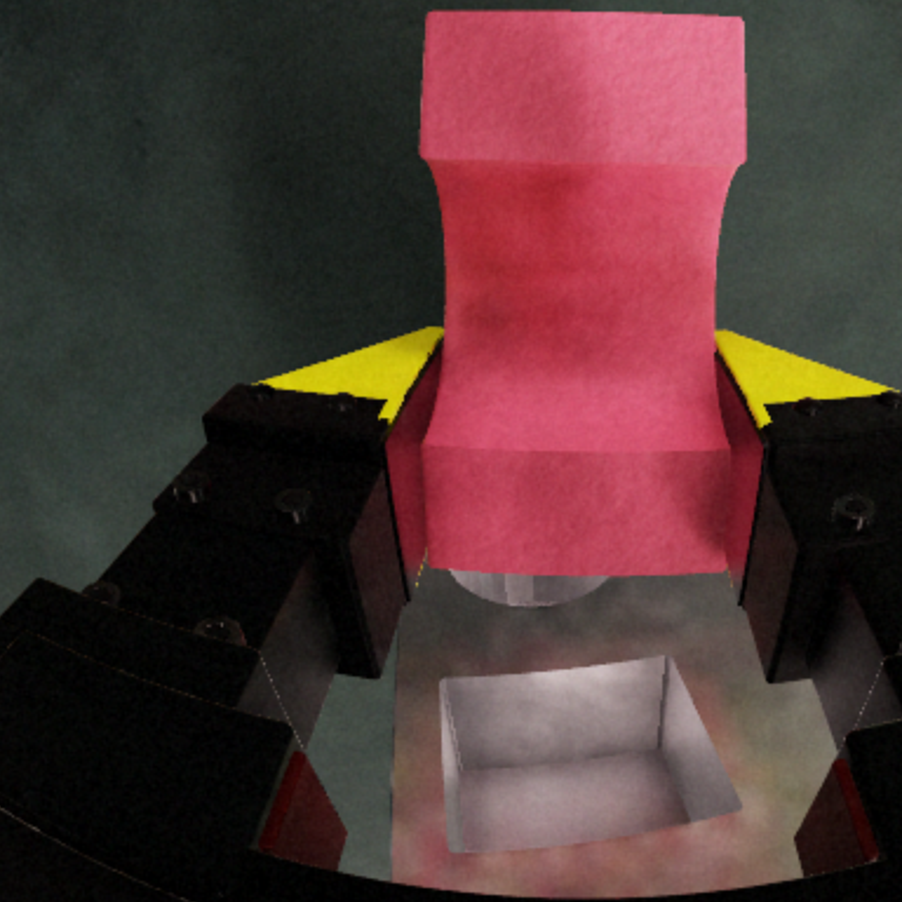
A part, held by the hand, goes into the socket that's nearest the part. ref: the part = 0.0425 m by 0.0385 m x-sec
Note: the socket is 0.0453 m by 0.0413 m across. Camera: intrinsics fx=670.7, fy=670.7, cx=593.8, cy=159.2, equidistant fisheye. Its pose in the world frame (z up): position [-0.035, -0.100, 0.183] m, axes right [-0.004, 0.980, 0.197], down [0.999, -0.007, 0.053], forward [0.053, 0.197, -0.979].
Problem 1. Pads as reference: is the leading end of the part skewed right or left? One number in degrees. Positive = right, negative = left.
0

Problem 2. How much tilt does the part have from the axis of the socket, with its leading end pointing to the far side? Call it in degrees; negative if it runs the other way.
-7

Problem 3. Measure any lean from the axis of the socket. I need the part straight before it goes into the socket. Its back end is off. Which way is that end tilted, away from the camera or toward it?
Away from the camera.

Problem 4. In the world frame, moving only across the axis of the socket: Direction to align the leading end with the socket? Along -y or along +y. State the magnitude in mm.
4 mm -y

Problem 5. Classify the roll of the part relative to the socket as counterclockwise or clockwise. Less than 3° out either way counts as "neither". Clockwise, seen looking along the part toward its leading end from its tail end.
clockwise

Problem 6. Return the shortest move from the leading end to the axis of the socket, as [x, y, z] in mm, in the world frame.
[0.0, -3.9, 18.7]

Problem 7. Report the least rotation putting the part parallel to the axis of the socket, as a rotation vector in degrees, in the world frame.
[0, 7, 2]

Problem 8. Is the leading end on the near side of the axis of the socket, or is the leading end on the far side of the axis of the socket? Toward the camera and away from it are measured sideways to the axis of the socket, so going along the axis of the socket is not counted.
far side

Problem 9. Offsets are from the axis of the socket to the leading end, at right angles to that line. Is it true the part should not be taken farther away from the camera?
Yes

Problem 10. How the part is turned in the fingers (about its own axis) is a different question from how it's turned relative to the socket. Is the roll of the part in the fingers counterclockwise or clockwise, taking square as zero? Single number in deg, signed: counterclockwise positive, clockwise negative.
0

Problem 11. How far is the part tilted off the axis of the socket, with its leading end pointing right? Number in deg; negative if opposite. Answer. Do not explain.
-1

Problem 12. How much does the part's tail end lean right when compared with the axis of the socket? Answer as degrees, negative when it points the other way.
1

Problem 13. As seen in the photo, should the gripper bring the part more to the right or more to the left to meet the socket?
It should bring it more to the left.

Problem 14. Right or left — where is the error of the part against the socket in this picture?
Right
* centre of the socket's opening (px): (576, 747)
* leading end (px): (577, 517)
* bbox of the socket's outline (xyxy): [439, 654, 744, 853]
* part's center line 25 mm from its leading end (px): (579, 376)
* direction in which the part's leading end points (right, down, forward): [-0.02, 1.00, -0.07]

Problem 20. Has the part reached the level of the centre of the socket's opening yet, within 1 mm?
no
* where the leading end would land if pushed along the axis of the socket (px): (578, 675)
